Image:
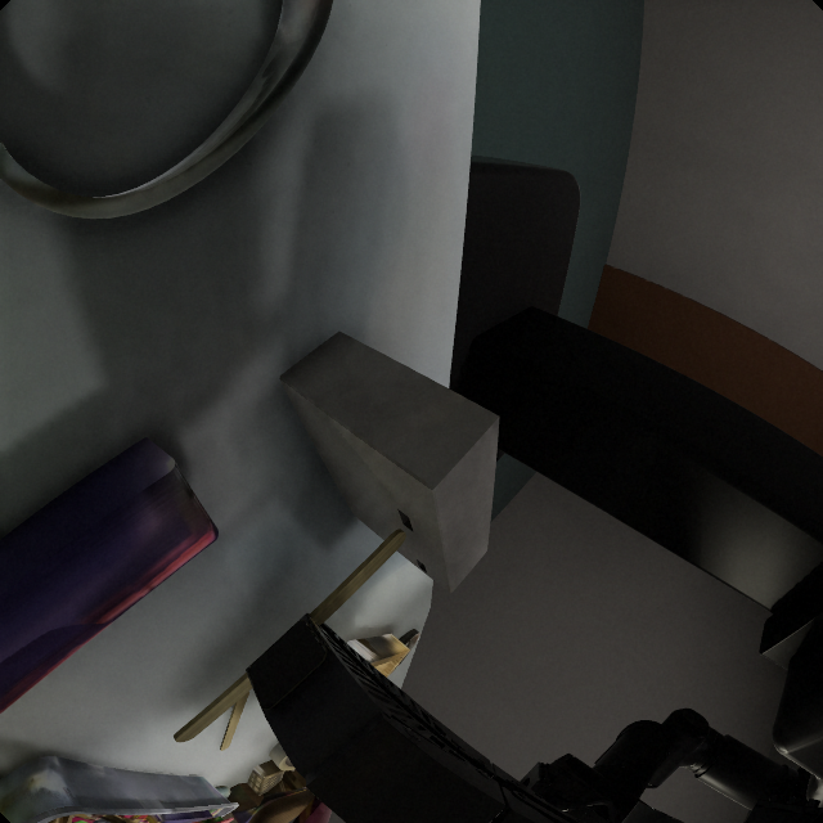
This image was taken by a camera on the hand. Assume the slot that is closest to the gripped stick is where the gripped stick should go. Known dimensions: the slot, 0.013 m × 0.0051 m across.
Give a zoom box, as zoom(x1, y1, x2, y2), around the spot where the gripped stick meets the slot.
zoom(330, 490, 460, 620)
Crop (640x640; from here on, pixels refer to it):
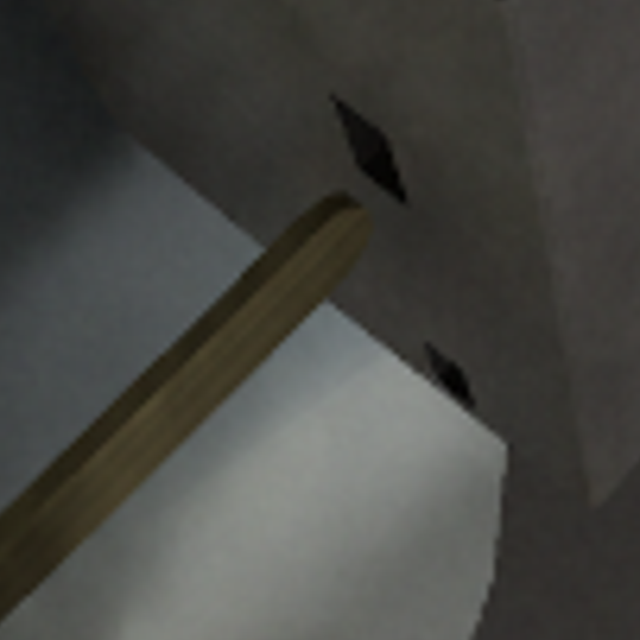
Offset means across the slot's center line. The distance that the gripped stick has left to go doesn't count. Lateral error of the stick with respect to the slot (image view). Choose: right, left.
Right
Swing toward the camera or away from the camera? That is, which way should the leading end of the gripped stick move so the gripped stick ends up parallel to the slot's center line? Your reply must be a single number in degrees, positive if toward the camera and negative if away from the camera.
0
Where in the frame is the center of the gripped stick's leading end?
[362, 208]
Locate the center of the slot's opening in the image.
[371, 153]
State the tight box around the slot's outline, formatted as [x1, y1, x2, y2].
[330, 93, 410, 209]
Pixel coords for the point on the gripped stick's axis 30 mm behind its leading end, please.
[45, 525]
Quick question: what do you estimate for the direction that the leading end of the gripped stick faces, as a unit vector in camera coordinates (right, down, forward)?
[0.67, -0.62, 0.41]
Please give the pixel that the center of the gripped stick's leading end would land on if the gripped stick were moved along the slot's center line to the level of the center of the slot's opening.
[405, 161]
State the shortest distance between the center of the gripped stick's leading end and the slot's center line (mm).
5.7 mm
